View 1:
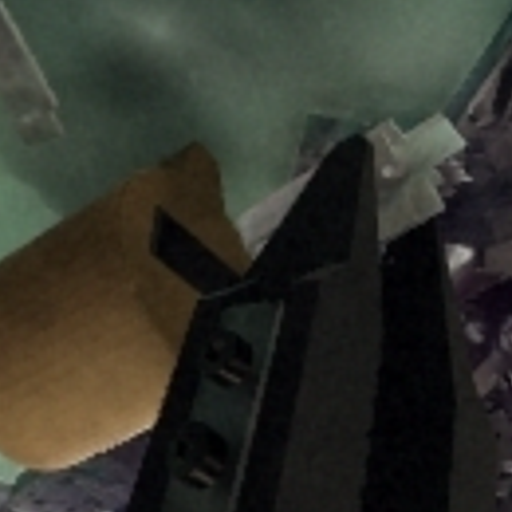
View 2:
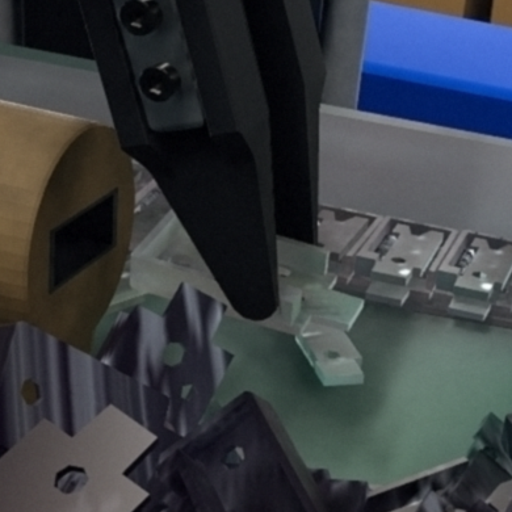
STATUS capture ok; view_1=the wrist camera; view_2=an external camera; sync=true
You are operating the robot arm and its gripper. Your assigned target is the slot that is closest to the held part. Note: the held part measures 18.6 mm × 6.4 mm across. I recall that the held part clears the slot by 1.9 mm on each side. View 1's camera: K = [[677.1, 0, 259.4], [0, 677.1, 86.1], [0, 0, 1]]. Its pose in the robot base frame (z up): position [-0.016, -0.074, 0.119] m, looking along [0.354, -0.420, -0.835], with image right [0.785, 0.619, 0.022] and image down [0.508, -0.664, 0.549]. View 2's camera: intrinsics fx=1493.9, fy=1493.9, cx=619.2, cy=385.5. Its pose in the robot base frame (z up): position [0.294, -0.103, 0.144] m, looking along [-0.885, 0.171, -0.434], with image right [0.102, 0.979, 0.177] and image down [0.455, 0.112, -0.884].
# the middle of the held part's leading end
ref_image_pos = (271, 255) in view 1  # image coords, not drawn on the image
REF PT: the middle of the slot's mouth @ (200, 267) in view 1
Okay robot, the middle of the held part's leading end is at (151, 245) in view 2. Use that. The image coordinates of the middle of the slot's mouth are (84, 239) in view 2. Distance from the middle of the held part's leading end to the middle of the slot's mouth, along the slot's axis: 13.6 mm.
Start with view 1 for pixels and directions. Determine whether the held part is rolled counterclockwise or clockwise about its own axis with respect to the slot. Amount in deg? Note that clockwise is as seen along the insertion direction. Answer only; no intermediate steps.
counterclockwise, 10 degrees
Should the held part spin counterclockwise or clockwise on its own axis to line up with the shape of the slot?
clockwise
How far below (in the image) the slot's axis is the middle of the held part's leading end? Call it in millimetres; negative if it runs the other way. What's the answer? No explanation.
+4.2
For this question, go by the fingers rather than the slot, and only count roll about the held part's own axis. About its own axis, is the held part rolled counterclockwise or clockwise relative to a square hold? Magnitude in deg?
counterclockwise, 10 degrees
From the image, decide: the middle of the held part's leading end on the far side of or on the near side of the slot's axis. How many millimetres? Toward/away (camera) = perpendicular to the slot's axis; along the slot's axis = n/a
near side, 0.4 mm
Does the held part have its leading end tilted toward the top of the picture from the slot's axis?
no
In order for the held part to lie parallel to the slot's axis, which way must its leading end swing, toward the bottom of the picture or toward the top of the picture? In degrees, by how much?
up, 3 degrees
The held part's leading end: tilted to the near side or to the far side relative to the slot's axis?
near side
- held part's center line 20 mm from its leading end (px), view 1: (366, 196)
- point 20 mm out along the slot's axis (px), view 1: (289, 217)
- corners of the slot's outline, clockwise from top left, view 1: (162, 211), (239, 277), (239, 321), (156, 254)
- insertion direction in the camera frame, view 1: [-0.79, 0.52, 0.32]
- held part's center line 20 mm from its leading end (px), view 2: (260, 276)
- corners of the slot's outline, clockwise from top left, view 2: (54, 232), (113, 193), (112, 245), (53, 287)
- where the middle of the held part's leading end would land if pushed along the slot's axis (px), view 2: (77, 228)
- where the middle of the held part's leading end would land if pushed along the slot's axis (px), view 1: (210, 288)
